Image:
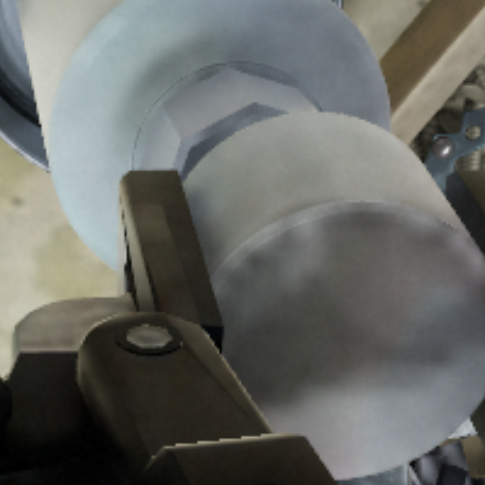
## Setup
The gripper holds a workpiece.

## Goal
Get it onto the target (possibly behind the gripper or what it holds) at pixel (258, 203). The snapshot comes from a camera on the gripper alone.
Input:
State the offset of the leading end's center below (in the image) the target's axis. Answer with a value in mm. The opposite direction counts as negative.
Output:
-2.8

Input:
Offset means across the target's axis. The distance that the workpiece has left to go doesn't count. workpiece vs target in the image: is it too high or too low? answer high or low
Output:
high

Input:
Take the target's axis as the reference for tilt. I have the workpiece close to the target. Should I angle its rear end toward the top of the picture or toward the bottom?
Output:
Top

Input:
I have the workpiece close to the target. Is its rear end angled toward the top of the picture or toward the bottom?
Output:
Bottom

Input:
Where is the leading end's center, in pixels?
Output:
[301, 242]

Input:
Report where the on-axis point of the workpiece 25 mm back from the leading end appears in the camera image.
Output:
[346, 347]

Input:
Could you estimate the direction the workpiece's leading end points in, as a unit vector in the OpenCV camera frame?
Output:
[-0.01, -0.45, 0.89]

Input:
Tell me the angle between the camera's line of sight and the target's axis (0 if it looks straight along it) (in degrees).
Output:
21°

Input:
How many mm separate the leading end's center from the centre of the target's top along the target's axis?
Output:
23.1 mm

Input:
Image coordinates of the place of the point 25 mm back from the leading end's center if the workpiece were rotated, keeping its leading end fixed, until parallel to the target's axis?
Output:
[354, 325]

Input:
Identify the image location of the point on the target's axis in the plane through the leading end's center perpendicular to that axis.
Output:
[295, 264]

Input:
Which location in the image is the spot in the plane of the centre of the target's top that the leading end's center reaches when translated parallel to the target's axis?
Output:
[263, 182]
